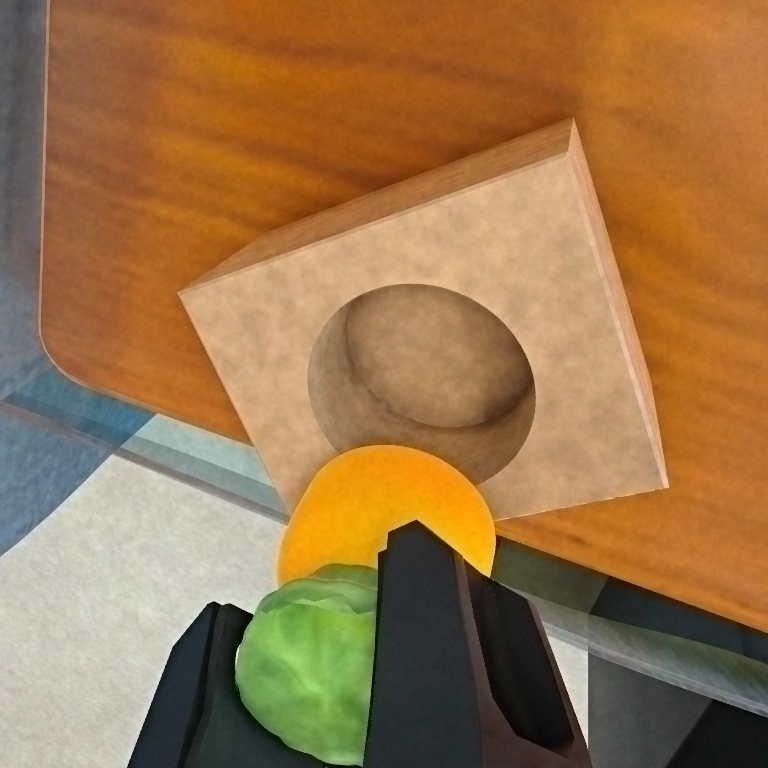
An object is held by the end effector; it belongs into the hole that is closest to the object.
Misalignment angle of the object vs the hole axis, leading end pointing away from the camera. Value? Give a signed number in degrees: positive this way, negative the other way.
1

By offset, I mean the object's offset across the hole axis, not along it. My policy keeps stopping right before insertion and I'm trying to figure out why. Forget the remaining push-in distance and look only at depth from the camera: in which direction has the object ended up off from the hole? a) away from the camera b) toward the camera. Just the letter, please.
a

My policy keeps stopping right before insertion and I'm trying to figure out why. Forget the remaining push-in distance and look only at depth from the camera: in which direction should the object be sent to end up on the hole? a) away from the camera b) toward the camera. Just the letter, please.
b

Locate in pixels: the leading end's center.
[398, 527]

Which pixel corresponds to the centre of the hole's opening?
[417, 395]

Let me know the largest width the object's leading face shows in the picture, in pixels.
194 px

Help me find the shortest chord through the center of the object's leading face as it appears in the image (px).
157 px

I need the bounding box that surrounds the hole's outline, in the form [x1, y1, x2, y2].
[308, 283, 535, 493]

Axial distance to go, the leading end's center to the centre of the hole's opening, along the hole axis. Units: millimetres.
5.1 mm

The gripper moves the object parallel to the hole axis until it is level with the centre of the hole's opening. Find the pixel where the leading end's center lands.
[404, 512]
